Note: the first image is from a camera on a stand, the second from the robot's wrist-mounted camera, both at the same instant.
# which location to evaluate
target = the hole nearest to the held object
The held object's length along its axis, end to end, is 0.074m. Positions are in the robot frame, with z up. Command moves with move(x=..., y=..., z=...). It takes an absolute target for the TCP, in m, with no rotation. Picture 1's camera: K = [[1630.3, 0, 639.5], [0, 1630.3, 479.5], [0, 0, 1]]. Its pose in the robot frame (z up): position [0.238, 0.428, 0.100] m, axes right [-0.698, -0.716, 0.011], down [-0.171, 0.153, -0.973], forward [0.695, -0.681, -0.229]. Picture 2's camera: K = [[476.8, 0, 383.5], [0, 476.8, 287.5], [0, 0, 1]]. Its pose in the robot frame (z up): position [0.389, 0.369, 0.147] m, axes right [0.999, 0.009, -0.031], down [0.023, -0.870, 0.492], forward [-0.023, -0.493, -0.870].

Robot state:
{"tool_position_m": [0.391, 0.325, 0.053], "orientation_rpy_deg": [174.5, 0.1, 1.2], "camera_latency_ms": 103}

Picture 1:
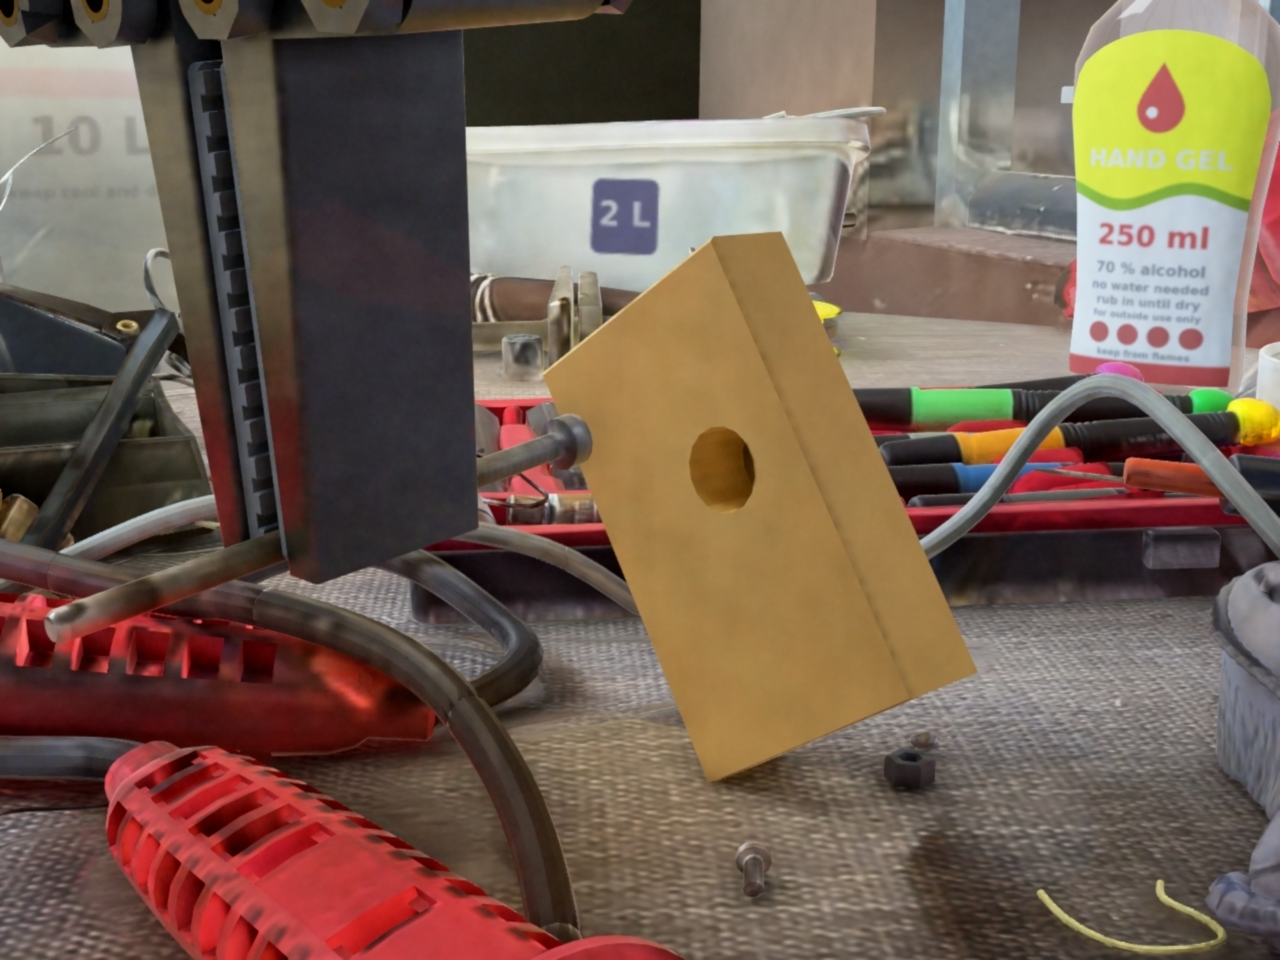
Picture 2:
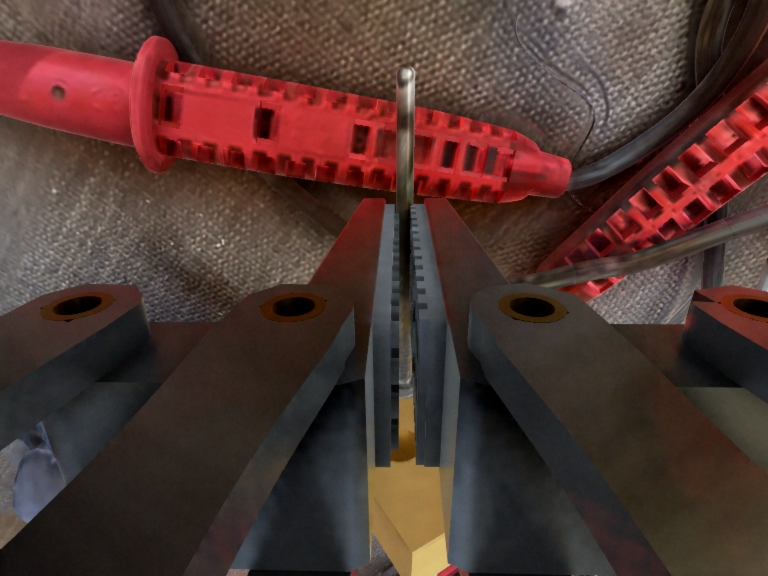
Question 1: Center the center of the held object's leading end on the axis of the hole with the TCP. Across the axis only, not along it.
move(x=0.391, y=0.325, z=0.045)
